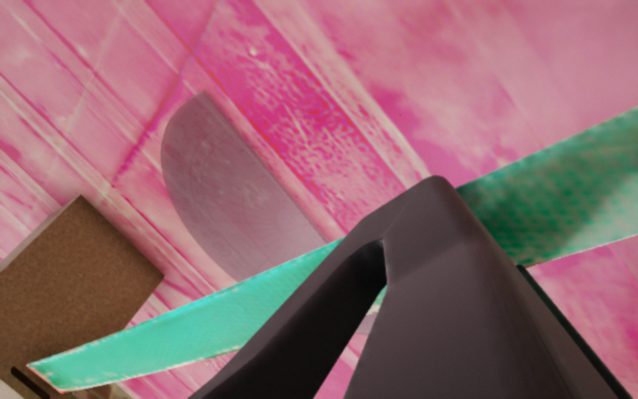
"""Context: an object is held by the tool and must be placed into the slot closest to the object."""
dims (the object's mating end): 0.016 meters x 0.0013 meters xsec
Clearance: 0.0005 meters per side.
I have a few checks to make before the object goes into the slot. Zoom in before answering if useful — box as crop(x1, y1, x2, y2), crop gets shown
crop(0, 279, 120, 399)
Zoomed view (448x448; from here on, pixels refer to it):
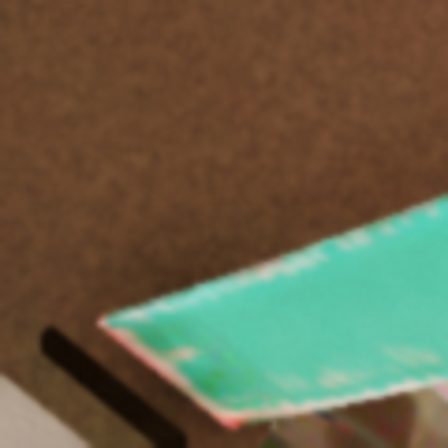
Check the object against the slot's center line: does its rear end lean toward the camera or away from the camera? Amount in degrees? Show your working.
If it were straight, the object would be seen about 19° from end-on
It's seen about 18° from end-on
Its rear end leans 19 - 18 = 1° toward the camera, so its leading end points away from the camera
Answer: 1° toward
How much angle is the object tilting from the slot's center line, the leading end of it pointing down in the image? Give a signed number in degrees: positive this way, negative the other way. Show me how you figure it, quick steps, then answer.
Leading end at (167, 372)
50 mm back along its center line: (385, 289)
If it were straight, that would be at (406, 329)
The difference has a component of 42.9 px up in the image
At about 13.67 px/mm, that's 42.9 / 13.67 = 3.1 mm
Its rear end leans asin(3.1 / 50) = 4° that way, so its leading end points down in the image
Answer: 4
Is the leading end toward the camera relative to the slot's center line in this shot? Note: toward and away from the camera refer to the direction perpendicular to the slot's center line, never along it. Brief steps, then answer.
Leading end at (167, 372), slot at (115, 394)
Gap along the axis ≈ 2.5 mm
Pushed straight in, it lands at (156, 374)
Its miss has a component of 43.5 px away from the camera
Scale that way ≈ 11.71 px/mm
Offset = 43.5 / 11.71 = 3.7 mm
Answer: no
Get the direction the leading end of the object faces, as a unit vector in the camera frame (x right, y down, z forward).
[-0.63, 0.32, 0.71]
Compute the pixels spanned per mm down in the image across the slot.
11.5
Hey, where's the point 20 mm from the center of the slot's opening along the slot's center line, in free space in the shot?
(197, 380)
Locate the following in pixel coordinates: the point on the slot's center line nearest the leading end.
(124, 392)
